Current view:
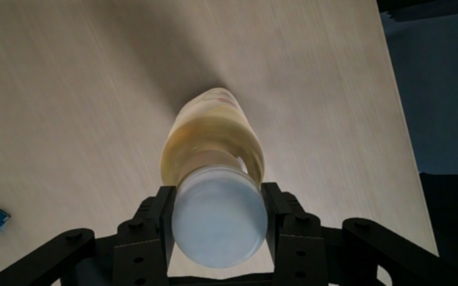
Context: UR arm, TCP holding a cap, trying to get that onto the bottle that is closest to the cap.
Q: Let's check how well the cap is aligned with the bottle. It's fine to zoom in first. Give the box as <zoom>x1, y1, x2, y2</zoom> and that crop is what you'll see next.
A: <zoom>140, 116, 310, 286</zoom>
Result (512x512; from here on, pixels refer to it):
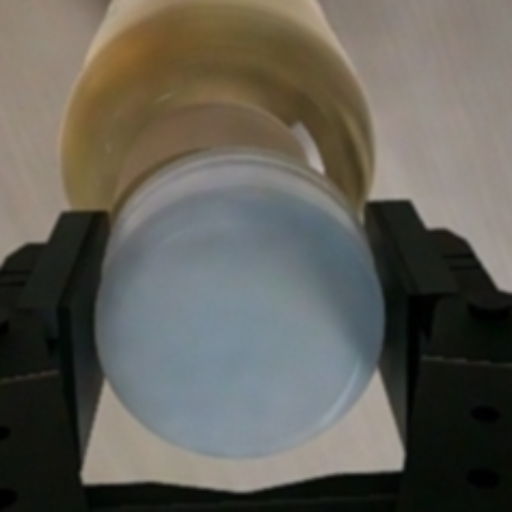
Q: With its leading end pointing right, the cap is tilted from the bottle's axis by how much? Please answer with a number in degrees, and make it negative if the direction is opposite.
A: 0
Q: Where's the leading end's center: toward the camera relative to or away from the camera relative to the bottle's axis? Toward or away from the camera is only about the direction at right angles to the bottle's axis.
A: away
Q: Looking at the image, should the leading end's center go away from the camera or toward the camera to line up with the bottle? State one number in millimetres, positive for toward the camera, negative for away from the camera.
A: 1.7
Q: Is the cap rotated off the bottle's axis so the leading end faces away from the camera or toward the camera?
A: away
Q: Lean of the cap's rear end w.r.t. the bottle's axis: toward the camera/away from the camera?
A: toward
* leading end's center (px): [238, 274]
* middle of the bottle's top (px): [215, 253]
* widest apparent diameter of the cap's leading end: 268 px
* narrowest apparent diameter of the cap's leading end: 250 px
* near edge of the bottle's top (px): [215, 146]
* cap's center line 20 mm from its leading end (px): [240, 331]
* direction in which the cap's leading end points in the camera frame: [-0.05, -0.19, 0.98]
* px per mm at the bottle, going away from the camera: 5.8
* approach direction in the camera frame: [-0.04, -0.27, 0.96]
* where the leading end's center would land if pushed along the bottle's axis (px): [238, 263]
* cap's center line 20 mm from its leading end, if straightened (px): [239, 342]
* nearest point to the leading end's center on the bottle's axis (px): [214, 264]
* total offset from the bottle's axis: 4.0 mm
